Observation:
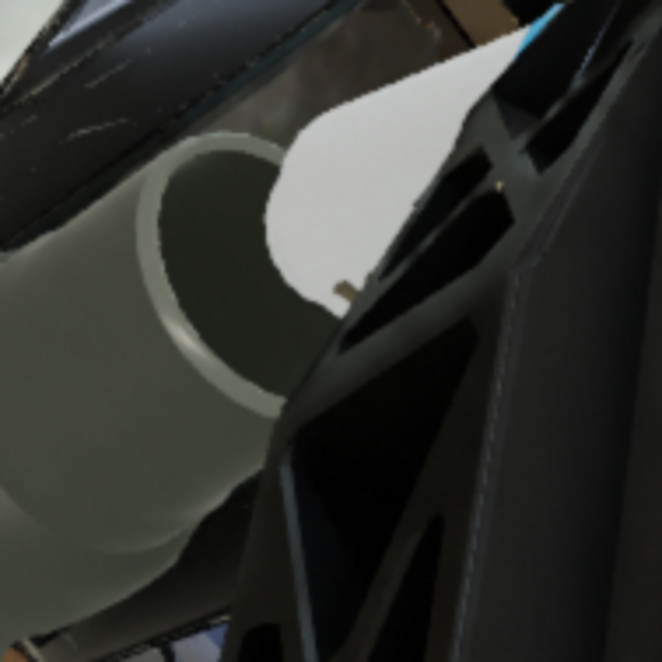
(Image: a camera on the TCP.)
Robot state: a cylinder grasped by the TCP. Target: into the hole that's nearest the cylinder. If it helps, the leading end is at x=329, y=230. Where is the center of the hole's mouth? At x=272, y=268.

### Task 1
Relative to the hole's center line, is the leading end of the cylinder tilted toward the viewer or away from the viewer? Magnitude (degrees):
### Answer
away, 16 degrees

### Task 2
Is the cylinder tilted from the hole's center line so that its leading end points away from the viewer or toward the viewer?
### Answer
away

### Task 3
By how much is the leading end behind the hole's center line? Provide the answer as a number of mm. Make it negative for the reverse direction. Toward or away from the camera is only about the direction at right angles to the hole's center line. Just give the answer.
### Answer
+1.7

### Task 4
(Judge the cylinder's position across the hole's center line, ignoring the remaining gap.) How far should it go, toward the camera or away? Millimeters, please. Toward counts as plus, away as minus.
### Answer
+1.7 mm

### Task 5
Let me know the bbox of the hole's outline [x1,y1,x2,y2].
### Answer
[159, 144, 379, 398]

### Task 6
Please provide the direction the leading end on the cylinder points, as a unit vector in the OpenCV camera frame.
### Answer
[-0.62, 0.34, 0.71]

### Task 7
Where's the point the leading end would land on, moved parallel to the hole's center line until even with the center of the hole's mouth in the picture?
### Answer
x=288, y=260
